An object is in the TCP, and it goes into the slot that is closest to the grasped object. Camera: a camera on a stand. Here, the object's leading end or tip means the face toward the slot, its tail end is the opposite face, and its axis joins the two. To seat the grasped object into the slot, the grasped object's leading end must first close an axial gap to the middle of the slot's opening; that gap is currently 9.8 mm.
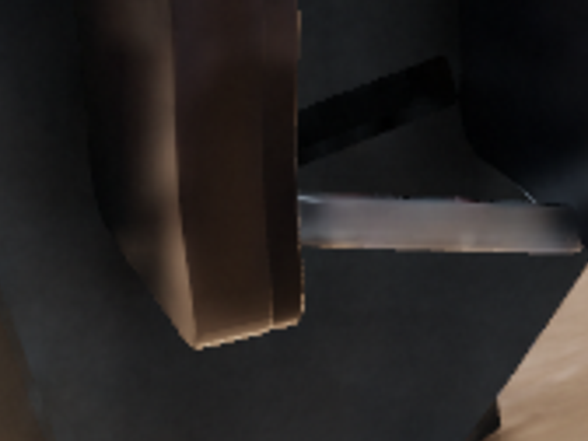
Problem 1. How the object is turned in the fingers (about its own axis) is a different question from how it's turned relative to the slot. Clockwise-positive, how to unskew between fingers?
-13°
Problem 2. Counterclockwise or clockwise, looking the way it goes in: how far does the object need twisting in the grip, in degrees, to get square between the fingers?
counterclockwise, 13 degrees
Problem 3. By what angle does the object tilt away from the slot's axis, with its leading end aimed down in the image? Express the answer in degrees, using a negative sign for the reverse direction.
-1
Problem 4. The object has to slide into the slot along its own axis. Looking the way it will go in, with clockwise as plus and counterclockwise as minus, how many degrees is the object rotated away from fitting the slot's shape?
+22°
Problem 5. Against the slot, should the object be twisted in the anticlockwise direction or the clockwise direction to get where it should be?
anticlockwise
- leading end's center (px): (365, 217)
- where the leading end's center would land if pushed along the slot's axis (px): (291, 213)
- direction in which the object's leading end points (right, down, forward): [-0.56, -0.12, 0.82]
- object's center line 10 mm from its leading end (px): (453, 225)
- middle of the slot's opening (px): (309, 134)
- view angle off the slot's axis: 29 degrees
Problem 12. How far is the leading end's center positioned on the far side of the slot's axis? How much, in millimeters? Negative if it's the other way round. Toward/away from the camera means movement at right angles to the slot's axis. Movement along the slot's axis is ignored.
-1.3
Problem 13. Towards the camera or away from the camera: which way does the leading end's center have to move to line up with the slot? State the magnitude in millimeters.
1.3 mm away
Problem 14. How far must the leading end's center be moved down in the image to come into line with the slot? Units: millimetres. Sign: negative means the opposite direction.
-5.3
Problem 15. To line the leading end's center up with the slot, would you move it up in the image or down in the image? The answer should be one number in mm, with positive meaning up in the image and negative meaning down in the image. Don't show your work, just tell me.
5.3
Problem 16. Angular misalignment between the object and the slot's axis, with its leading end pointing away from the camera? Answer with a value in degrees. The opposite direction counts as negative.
-1
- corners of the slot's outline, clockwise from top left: (143, 169), (445, 53), (459, 102), (161, 221)
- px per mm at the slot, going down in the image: 15.1
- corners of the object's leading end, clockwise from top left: (212, 187), (507, 200), (505, 245), (210, 236)
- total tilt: 1 degree
